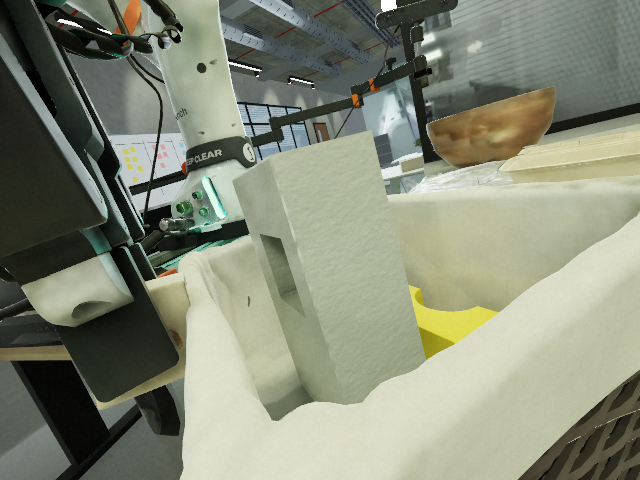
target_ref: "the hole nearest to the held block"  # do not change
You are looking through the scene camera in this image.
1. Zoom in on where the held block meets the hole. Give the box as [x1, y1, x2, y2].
[140, 160, 380, 400]
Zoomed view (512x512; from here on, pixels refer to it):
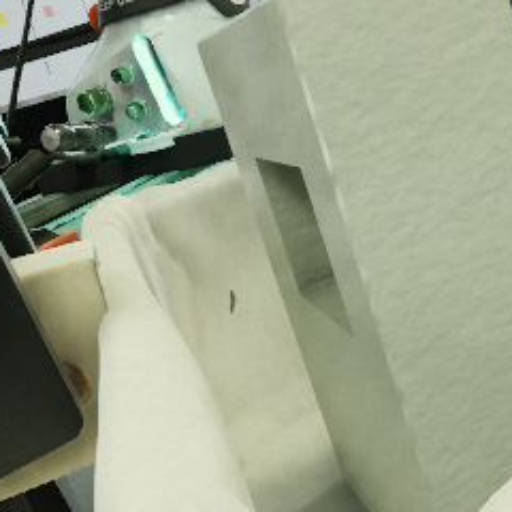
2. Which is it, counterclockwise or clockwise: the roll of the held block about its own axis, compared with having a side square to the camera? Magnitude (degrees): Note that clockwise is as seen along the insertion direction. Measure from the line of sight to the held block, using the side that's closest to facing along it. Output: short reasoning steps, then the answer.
Across its leading end, its midline runs from (92, 245) to (139, 411)
Square to the camera, that would run from (93, 245) to (140, 416)
So it's rolled about 13° clockwise
Answer: 13 degrees clockwise
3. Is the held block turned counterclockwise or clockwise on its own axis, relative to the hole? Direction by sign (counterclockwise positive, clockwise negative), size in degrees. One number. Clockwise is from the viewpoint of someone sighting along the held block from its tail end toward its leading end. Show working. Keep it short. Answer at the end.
Across its leading end, its midline runs from (92, 245) to (139, 411)
Matched to the hole, that would run from (92, 246) to (138, 409)
So it's rolled about 4° counterclockwise
Answer: 4
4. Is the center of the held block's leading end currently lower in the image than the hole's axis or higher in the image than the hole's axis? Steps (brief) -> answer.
Leading end at (116, 329), hole at (300, 240)
Gap along the axis ≈ 35.1 mm
Pushed straight in, it lands at (306, 250)
Its miss has a component of 12.0 px down in the image
Scale that way ≈ 5.29 px/mm
Offset = 12.0 / 5.29 = 2.3 mm
Answer: Lower
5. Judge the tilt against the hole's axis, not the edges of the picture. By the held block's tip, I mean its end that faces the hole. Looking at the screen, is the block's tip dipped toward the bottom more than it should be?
Yes
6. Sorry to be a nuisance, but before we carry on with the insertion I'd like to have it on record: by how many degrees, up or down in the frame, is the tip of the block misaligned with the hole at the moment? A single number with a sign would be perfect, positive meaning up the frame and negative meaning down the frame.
-5°
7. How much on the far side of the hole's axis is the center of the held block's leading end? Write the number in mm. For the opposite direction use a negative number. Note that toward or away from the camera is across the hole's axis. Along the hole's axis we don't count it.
-1.3
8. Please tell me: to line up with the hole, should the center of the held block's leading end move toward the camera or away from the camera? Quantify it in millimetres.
1.3 mm away
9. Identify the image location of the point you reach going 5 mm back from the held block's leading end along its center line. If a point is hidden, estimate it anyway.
(84, 340)
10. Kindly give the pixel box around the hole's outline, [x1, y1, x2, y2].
[254, 157, 355, 339]
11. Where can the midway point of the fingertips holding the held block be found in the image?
(24, 421)
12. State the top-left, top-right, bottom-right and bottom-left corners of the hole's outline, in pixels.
(254, 157), (300, 167), (355, 339), (300, 295)
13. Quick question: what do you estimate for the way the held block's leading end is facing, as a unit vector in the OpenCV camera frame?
[0.88, -0.25, 0.40]
